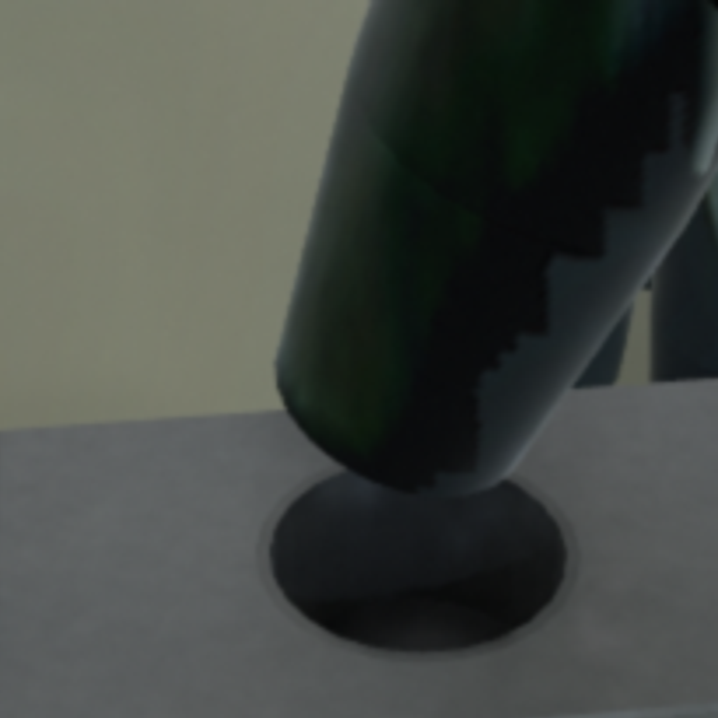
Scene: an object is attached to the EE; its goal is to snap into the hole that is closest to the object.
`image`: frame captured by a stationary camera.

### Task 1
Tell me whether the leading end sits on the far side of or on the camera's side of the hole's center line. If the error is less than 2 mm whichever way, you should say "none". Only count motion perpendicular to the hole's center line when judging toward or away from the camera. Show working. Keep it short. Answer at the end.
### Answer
Leading end at x=402, y=398, hole at x=418, y=550
Gap along the axis ≈ 13.0 mm
Pushed straight in, it lands at x=400, y=539
Its miss has a component of 11.3 px away from the camera
Scale that way ≈ 8.63 px/mm
Offset = 11.3 / 8.63 = 1.3 mm
=> none
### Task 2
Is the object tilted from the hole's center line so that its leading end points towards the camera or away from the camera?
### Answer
away
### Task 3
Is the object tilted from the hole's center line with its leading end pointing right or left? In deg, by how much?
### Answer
left, 18°
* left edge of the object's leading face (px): x=272, y=362
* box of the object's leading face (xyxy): [272, 305, 527, 498]
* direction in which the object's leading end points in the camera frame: [-0.34, 0.60, 0.73]
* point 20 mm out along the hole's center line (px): x=423, y=325
